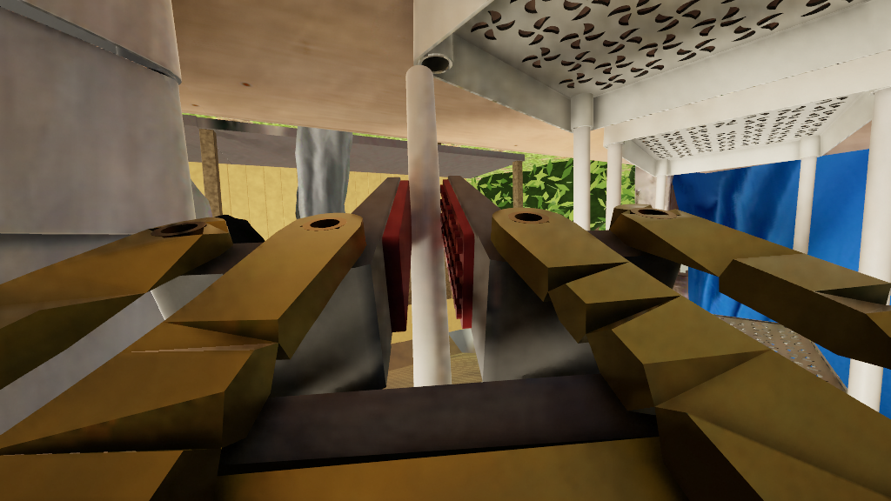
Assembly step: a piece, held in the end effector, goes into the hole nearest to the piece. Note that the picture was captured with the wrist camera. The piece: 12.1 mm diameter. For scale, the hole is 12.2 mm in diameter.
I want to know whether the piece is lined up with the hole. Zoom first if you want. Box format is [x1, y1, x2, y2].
[310, 10, 470, 170]
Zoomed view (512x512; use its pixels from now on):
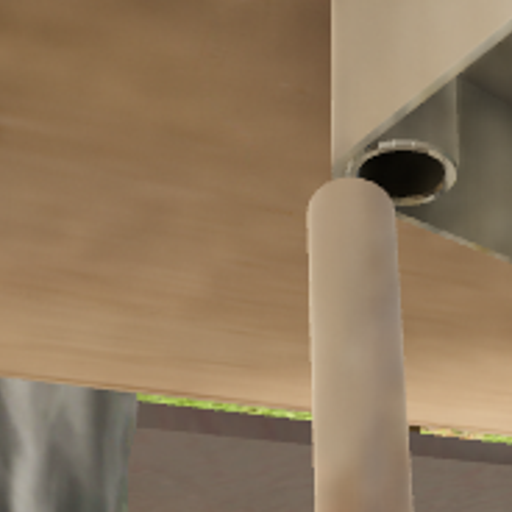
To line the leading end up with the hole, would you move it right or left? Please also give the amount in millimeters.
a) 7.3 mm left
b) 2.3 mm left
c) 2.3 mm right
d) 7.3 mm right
d
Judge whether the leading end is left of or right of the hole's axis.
Left
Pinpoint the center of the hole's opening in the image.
(402, 176)
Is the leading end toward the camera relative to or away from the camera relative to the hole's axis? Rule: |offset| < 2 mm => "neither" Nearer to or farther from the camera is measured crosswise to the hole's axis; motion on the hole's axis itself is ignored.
Toward
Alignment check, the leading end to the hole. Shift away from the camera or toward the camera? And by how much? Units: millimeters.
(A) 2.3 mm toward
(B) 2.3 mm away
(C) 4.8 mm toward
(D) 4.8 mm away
D
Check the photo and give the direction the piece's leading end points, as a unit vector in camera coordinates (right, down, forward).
[-0.06, -0.96, 0.29]
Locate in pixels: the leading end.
(351, 214)
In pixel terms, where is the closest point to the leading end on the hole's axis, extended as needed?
(404, 231)
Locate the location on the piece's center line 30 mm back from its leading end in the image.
(359, 396)
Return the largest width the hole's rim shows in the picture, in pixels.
86 px
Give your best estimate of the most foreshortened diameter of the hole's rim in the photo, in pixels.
48 px
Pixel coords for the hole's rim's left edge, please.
(358, 177)
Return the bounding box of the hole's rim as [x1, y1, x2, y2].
[359, 151, 445, 199]
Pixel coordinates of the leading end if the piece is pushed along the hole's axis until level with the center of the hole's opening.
(349, 157)
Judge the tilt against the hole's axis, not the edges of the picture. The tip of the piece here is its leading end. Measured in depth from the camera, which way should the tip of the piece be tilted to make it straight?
Toward the camera
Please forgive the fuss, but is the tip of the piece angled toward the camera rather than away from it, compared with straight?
No
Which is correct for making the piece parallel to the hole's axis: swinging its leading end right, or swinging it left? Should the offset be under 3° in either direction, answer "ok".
ok
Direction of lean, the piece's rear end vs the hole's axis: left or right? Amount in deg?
Right, 0.9°
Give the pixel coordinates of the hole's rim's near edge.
(402, 151)
